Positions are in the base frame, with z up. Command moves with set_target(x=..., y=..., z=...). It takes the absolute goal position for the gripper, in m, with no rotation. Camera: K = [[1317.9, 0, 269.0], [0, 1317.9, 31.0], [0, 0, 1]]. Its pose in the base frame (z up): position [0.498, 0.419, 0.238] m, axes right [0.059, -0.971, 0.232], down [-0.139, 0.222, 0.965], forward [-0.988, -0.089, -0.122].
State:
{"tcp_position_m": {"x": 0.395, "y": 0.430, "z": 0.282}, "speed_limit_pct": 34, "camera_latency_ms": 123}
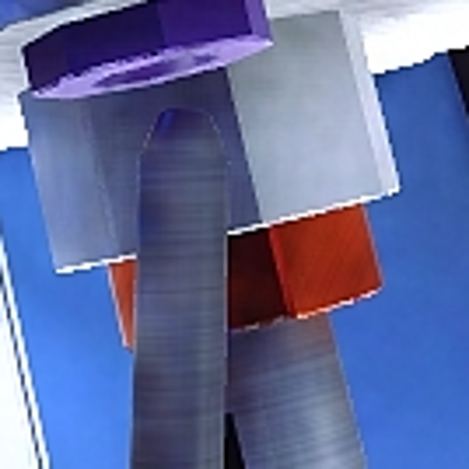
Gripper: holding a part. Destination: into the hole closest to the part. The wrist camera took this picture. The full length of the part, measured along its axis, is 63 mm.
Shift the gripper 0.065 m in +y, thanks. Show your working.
Now at {"x": 0.395, "y": 0.430, "z": 0.282}
Move by {"x": 0.000, "y": 0.065, "z": 0.000}
x: 0.395 + 0.000 = 0.395
y: 0.430 + 0.065 = 0.495
z: 0.282 + 0.000 = 0.282
Answer: set_target(x=0.395, y=0.495, z=0.282)
